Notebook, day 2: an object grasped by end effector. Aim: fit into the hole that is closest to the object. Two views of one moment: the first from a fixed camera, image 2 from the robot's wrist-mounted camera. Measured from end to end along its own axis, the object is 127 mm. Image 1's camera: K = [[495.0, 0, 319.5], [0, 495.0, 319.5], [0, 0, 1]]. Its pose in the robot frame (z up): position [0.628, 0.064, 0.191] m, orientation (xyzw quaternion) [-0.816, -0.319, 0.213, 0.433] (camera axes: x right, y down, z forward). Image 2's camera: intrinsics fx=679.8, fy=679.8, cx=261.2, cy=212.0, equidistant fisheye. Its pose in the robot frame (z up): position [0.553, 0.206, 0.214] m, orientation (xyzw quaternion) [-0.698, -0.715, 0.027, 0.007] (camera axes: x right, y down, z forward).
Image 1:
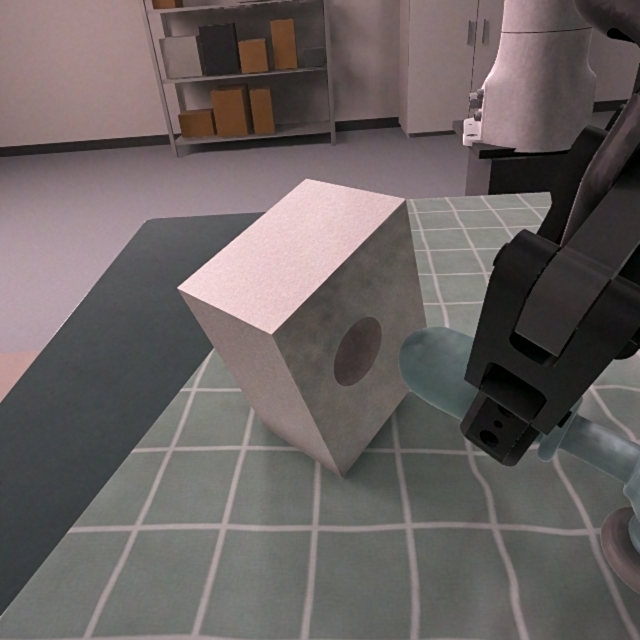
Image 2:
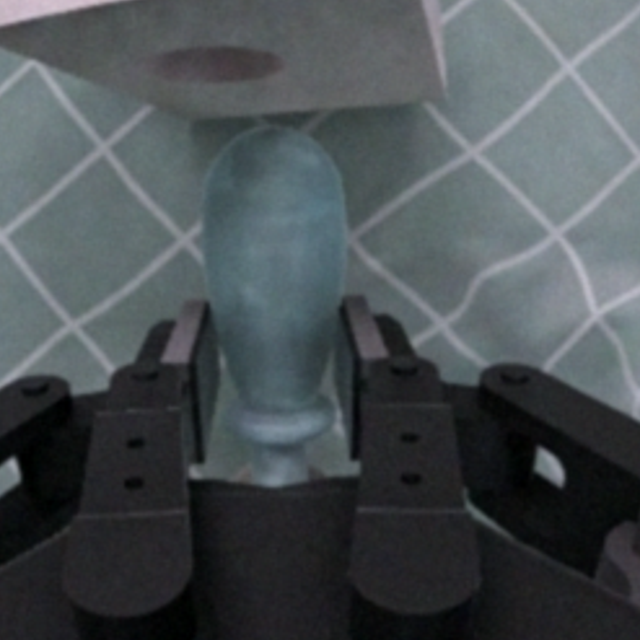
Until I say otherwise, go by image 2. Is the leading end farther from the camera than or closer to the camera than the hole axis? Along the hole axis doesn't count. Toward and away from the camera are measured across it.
Closer
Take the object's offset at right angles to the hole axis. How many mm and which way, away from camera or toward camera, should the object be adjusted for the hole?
2.8 mm away from the camera.
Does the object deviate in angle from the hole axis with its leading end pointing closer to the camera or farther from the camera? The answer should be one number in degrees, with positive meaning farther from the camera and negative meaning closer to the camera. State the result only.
-7
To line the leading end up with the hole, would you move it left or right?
Left
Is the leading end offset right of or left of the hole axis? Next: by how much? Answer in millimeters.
12.2 mm right
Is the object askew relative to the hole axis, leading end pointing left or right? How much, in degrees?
1° left
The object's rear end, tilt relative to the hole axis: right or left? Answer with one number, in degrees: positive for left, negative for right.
-1
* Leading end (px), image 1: (403, 345)
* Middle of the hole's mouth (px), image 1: (358, 351)
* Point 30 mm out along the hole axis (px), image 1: (419, 379)
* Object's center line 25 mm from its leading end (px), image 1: (456, 373)
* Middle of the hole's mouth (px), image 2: (214, 66)
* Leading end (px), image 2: (271, 125)
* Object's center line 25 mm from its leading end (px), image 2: (274, 239)
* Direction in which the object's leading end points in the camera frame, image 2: [-0.03, -1.00, -0.06]
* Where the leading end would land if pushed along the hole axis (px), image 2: (269, 62)
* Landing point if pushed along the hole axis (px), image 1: (376, 334)
